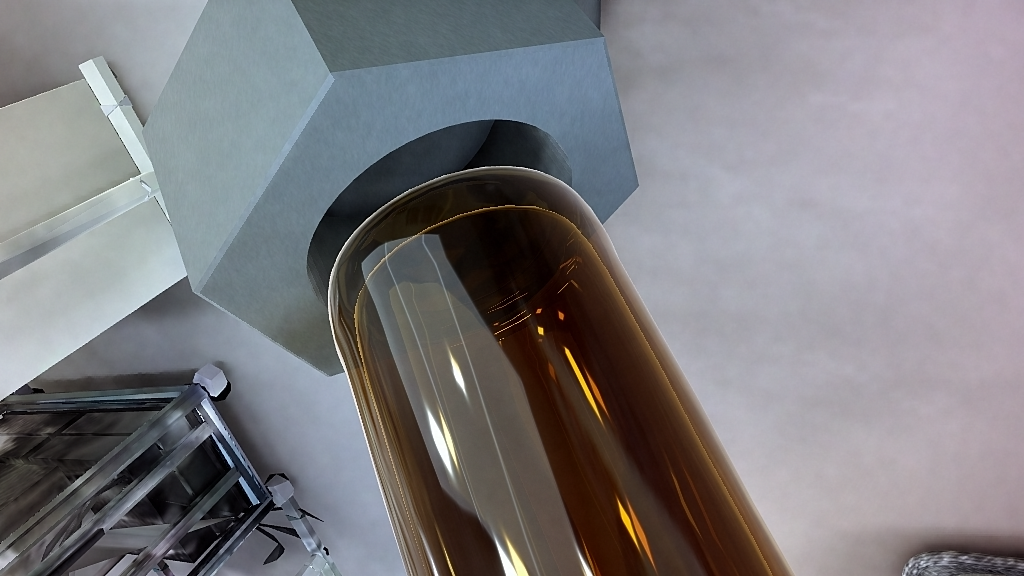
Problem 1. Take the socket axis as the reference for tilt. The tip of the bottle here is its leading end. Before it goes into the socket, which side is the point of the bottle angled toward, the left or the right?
It's angled toward the right.
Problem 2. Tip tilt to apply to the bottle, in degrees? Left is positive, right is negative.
+6°
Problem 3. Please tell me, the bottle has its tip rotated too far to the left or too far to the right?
Too far to the right.
